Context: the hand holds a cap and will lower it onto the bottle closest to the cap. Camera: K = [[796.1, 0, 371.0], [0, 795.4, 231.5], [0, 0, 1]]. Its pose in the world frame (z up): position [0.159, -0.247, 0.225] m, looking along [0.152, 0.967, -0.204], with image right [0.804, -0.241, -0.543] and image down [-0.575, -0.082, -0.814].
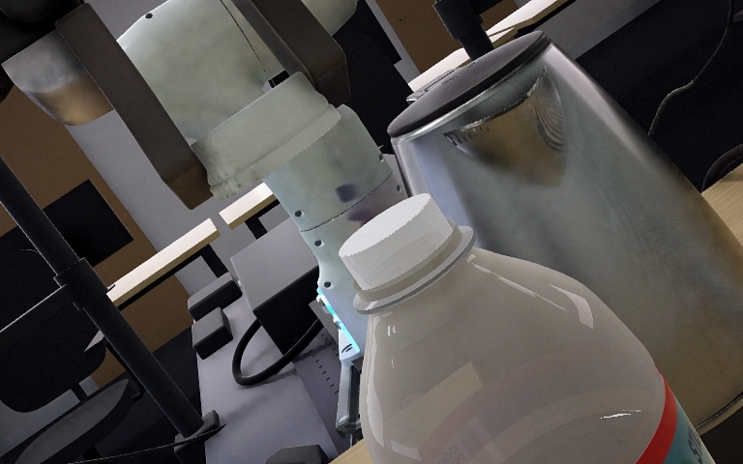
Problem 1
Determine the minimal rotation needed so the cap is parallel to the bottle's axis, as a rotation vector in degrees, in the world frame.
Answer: [-1, 1, 0]

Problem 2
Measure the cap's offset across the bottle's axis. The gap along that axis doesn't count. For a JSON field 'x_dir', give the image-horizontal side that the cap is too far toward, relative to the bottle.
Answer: left

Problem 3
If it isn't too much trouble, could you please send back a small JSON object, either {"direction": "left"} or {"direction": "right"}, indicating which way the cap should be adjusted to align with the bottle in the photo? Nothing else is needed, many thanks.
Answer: {"direction": "right"}

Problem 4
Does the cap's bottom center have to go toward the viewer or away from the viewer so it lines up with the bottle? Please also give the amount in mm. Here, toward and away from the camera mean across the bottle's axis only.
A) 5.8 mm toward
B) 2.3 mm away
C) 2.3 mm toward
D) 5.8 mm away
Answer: D

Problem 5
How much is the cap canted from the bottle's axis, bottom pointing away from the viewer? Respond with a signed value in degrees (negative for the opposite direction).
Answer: 1

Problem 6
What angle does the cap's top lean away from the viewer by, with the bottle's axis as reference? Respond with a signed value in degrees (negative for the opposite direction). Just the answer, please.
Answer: -1

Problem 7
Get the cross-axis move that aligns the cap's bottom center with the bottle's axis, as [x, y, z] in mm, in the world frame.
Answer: [10.5, 4.3, 0.0]

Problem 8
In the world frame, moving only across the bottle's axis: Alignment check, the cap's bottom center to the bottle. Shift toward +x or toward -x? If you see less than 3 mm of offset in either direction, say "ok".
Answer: +x

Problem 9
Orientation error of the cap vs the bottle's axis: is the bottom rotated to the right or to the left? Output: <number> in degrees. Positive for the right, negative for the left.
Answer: 1

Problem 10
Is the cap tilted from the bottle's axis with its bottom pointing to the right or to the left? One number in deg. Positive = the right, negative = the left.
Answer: 1

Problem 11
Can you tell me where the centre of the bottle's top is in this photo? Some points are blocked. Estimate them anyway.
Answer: [383, 223]

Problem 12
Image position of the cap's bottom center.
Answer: [280, 159]

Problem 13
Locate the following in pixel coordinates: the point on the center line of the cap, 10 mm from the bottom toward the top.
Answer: [249, 115]

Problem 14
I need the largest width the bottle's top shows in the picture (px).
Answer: 108

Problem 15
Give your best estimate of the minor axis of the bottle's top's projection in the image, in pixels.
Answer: 22

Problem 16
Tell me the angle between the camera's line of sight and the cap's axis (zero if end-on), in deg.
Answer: 85

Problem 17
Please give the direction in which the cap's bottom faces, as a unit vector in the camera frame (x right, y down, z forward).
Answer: [0.55, 0.80, 0.22]

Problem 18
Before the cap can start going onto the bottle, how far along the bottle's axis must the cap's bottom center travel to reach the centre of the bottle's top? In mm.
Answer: 22.8 mm

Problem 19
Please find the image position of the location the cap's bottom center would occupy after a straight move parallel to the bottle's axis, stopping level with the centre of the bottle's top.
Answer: [346, 256]

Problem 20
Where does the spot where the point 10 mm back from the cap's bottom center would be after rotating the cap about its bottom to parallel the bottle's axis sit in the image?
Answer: [249, 114]
